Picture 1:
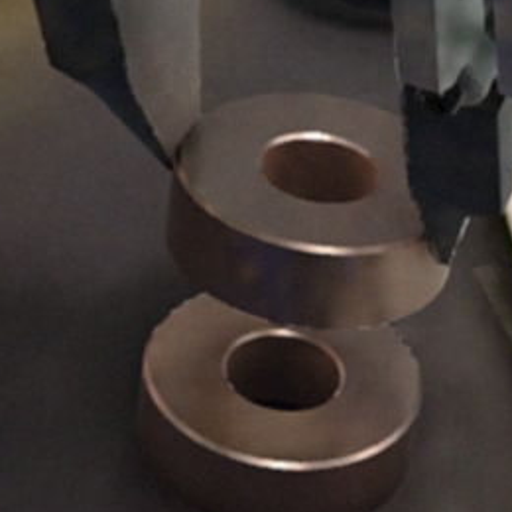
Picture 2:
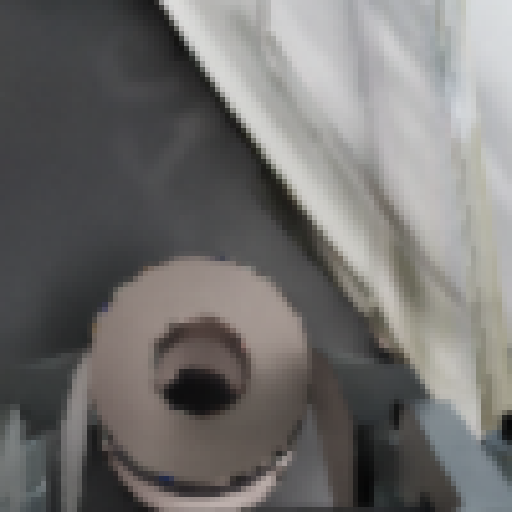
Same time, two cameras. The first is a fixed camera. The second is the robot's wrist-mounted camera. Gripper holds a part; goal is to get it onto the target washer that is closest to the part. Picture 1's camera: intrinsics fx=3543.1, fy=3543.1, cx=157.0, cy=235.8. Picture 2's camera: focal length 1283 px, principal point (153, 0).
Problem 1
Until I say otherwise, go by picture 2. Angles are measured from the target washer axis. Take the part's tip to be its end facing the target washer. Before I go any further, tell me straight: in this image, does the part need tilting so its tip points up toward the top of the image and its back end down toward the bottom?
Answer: Yes
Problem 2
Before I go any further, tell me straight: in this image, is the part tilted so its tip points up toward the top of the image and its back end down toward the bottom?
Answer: No
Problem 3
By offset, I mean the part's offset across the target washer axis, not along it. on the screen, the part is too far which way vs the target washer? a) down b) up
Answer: b
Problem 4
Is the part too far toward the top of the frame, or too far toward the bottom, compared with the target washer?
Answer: Too far toward the top
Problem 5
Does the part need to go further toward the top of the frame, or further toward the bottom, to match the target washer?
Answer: Further toward the bottom
